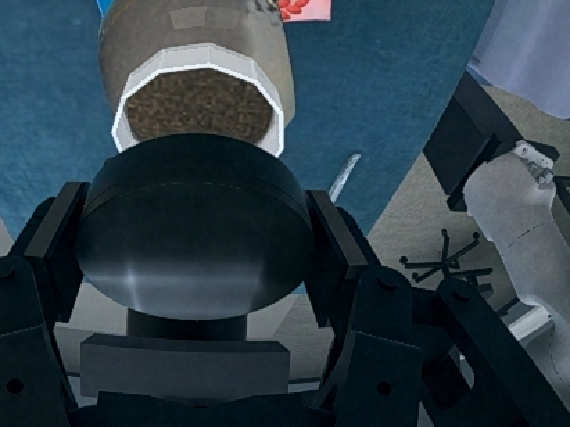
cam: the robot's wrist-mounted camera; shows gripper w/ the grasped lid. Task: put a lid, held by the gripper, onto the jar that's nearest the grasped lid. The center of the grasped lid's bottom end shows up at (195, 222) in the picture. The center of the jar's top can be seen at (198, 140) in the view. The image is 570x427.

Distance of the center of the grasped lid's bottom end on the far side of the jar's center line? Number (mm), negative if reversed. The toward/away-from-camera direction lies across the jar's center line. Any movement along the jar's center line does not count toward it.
8
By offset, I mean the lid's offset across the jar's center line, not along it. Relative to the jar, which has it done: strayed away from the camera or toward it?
away
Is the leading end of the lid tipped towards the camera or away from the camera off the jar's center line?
Away
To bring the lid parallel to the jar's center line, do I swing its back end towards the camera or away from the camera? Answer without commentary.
Away
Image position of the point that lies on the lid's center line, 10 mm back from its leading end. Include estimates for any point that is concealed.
(195, 249)
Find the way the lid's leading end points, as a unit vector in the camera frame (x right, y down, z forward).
[-0.02, -0.67, 0.74]
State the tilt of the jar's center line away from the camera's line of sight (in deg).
41
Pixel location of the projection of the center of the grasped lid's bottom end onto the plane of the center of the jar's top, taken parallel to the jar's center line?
(197, 157)
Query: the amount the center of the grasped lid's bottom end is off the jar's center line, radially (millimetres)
8
